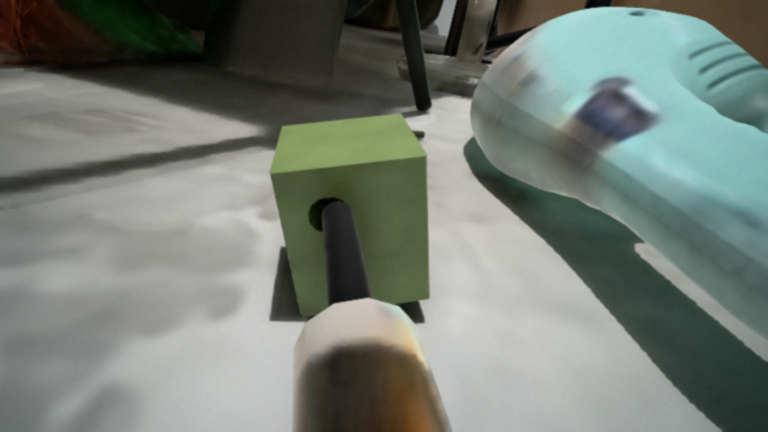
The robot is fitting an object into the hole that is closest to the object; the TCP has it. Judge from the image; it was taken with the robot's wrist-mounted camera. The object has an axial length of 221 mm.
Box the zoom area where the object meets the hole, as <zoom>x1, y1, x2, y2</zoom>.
<zoom>260, 130, 410, 280</zoom>
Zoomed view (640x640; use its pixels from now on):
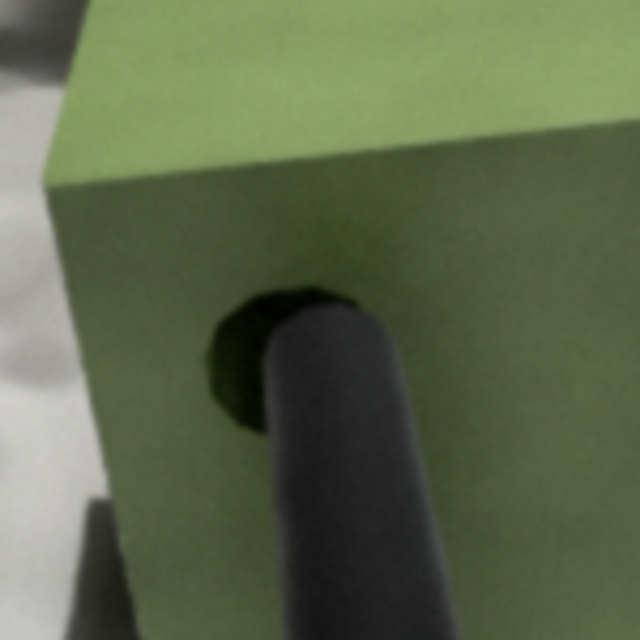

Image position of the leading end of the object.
[331, 356]

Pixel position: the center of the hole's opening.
[296, 364]

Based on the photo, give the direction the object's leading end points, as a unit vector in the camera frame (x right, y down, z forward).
[-0.12, -0.47, 0.87]

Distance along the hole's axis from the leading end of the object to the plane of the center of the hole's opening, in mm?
6 mm

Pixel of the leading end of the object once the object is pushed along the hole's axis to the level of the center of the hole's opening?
[327, 301]

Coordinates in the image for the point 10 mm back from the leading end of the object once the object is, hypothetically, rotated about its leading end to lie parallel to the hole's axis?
[338, 457]

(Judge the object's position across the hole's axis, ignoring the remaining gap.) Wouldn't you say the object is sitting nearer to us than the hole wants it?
Yes

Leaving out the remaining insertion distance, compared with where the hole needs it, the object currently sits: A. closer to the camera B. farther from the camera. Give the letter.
A
